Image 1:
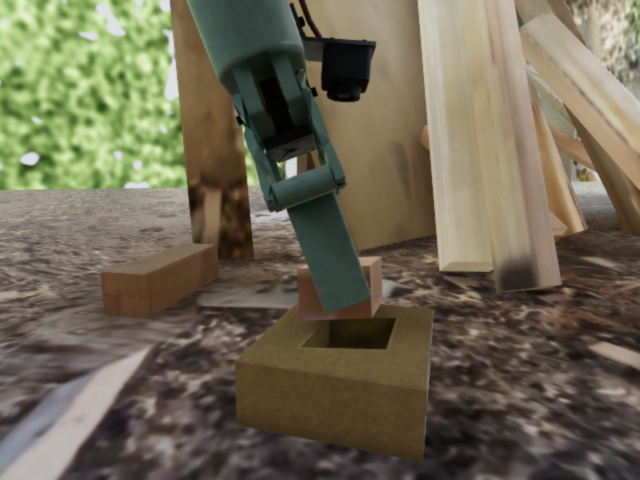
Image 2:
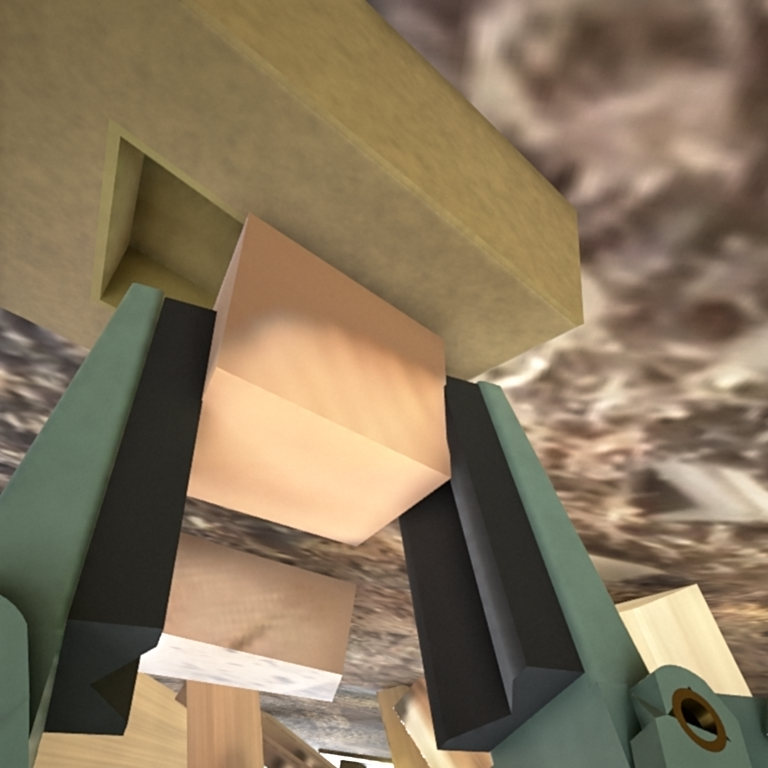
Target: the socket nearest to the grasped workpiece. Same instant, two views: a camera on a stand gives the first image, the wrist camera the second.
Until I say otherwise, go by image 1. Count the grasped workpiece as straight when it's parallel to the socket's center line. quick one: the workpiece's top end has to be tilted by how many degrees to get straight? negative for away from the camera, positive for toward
+6°
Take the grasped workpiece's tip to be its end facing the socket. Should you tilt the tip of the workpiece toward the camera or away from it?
away
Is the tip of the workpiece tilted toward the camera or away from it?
toward
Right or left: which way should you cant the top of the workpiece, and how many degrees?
Right, 3 degrees
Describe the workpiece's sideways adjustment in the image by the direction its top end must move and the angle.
Right, 3°
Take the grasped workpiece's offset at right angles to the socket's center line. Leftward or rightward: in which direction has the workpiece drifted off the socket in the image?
Leftward
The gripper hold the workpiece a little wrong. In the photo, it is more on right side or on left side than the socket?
Left side
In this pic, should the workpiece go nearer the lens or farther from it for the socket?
Nearer
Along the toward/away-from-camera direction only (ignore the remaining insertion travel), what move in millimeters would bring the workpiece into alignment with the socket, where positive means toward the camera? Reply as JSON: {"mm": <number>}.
{"mm": 17.6}
